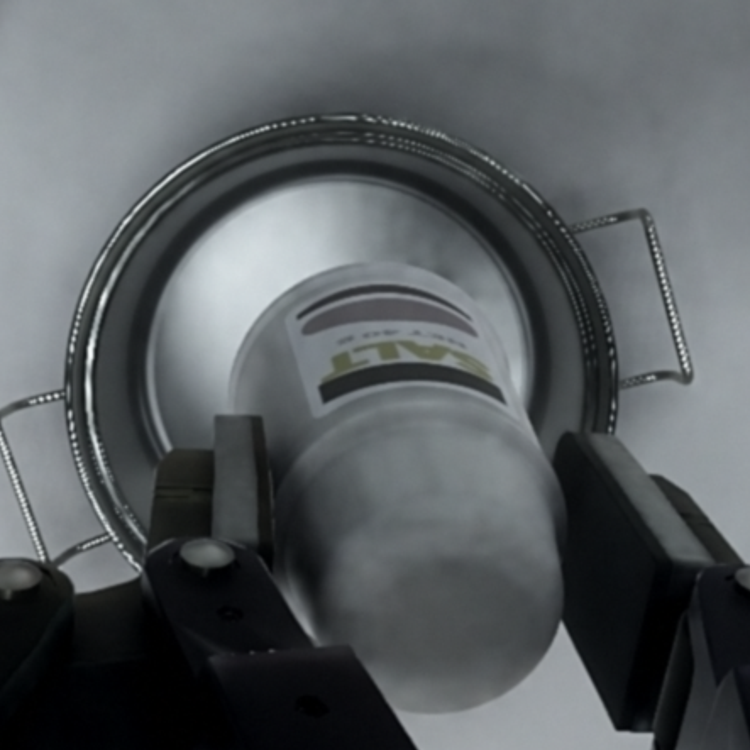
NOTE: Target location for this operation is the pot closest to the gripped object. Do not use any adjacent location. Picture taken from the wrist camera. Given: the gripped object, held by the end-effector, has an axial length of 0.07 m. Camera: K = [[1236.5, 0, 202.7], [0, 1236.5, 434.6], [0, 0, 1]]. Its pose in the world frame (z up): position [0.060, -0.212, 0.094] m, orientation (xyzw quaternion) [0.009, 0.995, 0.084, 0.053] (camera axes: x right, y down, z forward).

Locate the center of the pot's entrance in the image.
(334, 396)

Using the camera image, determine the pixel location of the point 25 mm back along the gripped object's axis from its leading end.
(388, 459)

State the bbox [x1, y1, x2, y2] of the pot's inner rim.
[72, 122, 607, 649]

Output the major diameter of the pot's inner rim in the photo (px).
537

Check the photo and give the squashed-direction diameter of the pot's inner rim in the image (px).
526

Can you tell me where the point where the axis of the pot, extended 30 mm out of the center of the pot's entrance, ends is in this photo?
(334, 423)

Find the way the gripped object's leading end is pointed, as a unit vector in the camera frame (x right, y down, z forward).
[0.00, -0.39, 0.92]

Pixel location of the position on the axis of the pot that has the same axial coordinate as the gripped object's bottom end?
(334, 413)

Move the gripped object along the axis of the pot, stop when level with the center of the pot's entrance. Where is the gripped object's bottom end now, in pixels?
(364, 381)

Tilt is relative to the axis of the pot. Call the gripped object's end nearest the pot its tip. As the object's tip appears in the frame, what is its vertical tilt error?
Tip tilted up

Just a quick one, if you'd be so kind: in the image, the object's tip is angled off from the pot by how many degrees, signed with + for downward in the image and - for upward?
-13°

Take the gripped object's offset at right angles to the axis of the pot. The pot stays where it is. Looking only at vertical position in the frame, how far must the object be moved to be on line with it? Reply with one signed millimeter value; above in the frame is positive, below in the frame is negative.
-3 mm

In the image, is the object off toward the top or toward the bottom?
Top

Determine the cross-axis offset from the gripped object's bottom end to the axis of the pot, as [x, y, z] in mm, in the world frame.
[5.3, 2.7, 0.0]

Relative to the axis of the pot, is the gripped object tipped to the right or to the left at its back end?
right

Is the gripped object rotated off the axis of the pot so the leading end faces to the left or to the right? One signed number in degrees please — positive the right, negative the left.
-6

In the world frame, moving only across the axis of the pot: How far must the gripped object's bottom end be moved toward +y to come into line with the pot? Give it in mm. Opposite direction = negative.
+3

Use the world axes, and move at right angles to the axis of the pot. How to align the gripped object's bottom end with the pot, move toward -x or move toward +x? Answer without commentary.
+x

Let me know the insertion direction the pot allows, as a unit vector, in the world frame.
[0.00, 0.00, -1.00]
